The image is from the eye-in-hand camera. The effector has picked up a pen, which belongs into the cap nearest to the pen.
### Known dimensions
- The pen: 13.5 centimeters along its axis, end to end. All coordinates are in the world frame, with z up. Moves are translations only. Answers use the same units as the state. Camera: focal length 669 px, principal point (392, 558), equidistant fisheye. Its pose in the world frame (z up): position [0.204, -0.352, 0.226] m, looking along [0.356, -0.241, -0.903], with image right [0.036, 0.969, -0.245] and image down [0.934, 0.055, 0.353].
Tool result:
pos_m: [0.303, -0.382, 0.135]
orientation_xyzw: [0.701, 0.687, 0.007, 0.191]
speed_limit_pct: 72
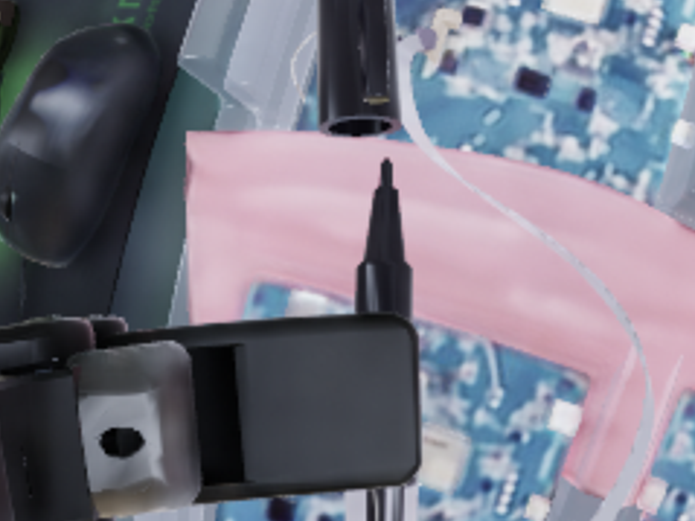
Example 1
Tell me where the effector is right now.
[0.303, -0.382, 0.135]

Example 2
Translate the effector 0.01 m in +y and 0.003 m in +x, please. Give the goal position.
[0.306, -0.372, 0.135]
